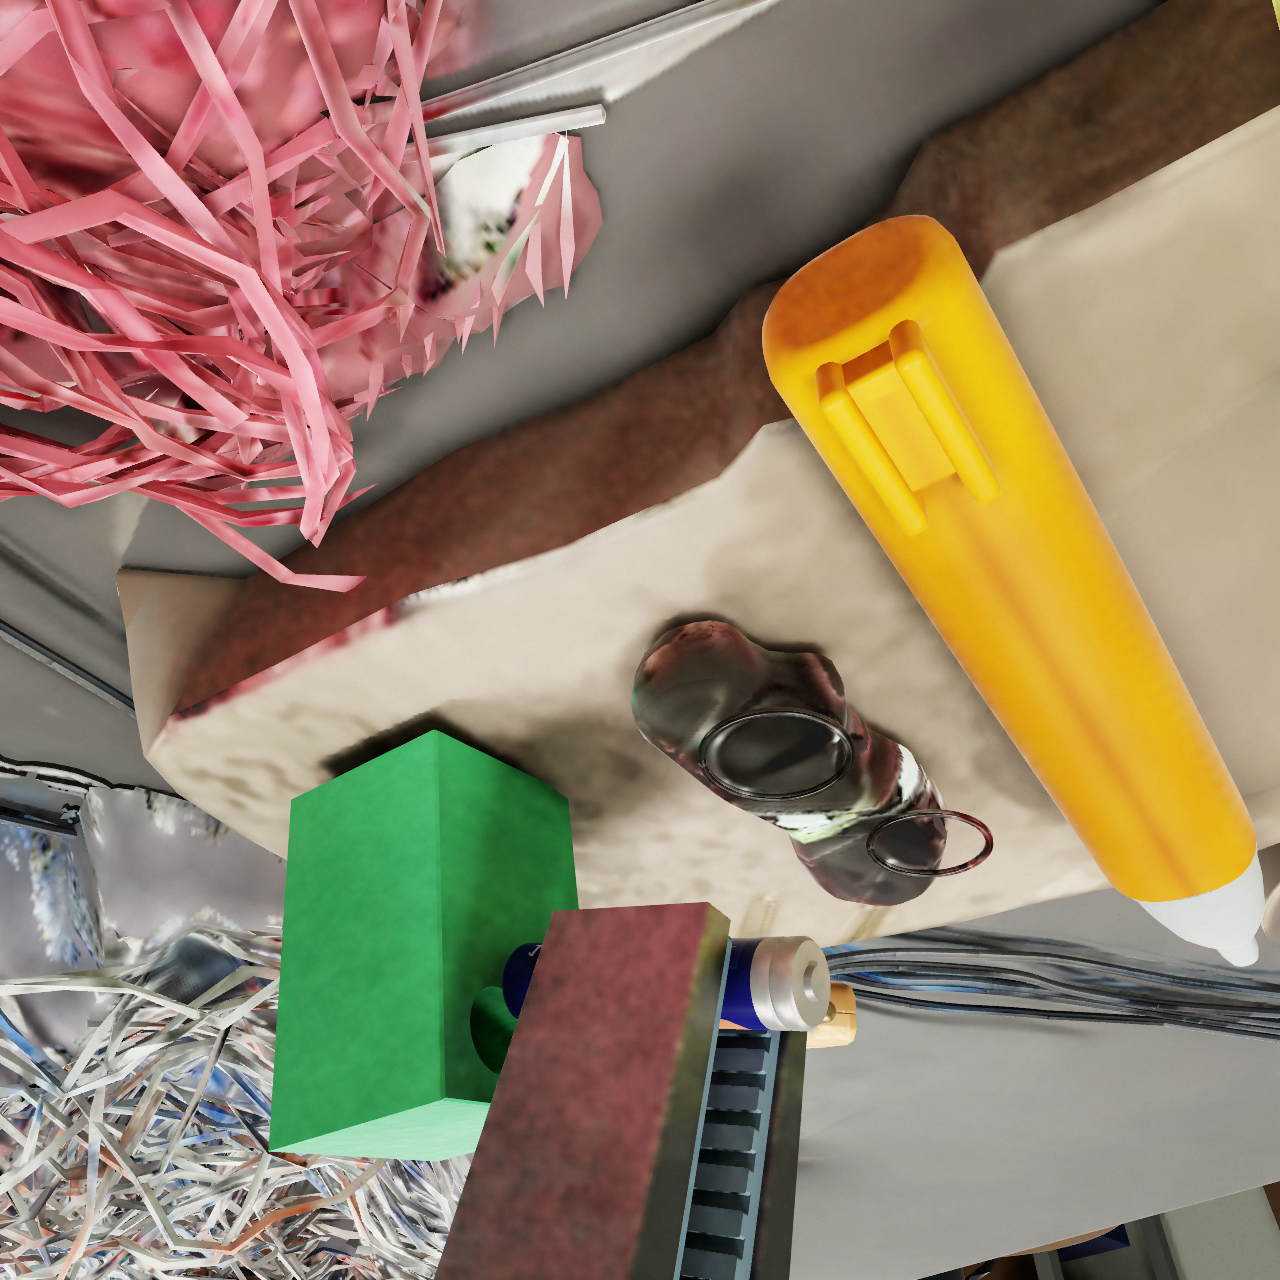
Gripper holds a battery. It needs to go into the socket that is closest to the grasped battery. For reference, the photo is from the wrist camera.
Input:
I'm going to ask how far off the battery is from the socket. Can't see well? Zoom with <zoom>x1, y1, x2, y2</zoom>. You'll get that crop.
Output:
<zoom>400, 880, 650, 1130</zoom>
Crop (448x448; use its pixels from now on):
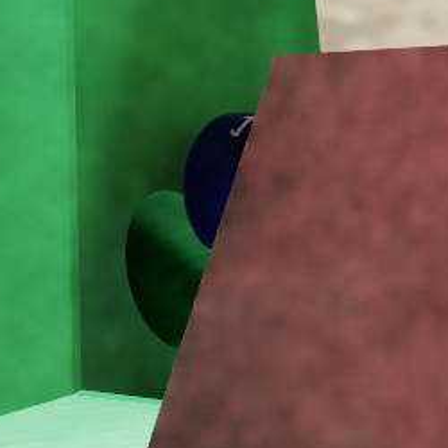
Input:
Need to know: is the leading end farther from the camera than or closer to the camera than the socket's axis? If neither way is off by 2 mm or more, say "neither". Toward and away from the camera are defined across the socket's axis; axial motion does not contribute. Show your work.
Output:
Leading end at (225, 183), socket at (177, 268)
Gap along the axis ≈ 2.5 mm
Pushed straight in, it lands at (199, 192)
Its miss has a component of 41.3 px farther from the camera
Scale that way ≈ 8.35 px/mm
Offset = 41.3 / 8.35 = 4.9 mm
Final answer: Farther
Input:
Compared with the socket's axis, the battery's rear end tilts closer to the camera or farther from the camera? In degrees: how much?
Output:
Closer, 7°
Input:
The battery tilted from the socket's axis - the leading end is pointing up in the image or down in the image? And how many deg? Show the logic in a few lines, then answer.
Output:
Leading end at (225, 183)
10 mm back along its center line: (326, 183)
If it were straight, that would be at (330, 147)
The difference has a component of 33.4 px down in the image
At about 14.14 px/mm, that's 33.4 / 14.14 = 2.4 mm
Its rear end leans asin(2.4 / 10) = 14° that way, so its leading end points up in the image
Final answer: Up, 14°
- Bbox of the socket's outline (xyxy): [125, 190, 226, 349]
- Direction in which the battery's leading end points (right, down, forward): [-0.80, 0.18, 0.56]
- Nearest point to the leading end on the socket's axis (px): (203, 260)
